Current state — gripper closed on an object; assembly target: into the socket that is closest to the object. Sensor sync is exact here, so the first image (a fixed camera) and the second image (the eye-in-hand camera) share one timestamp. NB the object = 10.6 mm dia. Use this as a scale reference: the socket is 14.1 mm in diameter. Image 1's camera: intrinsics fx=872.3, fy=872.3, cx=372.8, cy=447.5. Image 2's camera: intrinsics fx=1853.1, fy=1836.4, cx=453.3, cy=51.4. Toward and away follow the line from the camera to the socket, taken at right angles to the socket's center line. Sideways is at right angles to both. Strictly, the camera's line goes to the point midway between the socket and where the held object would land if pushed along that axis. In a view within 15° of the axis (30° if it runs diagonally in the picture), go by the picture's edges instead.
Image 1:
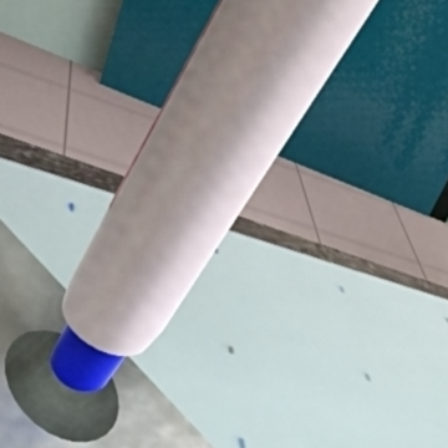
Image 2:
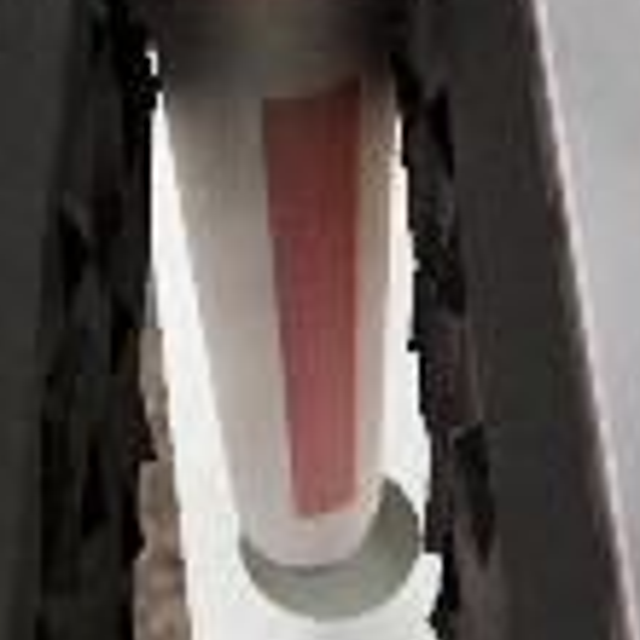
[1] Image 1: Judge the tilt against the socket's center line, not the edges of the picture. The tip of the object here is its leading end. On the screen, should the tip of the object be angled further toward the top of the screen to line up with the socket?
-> Yes

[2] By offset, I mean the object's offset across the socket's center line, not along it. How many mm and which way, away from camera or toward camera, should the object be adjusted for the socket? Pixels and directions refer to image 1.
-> 1.6 mm toward the camera.

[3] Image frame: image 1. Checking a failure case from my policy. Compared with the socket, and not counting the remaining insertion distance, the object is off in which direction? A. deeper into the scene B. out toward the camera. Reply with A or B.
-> A

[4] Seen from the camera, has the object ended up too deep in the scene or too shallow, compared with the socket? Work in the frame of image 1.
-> Too deep
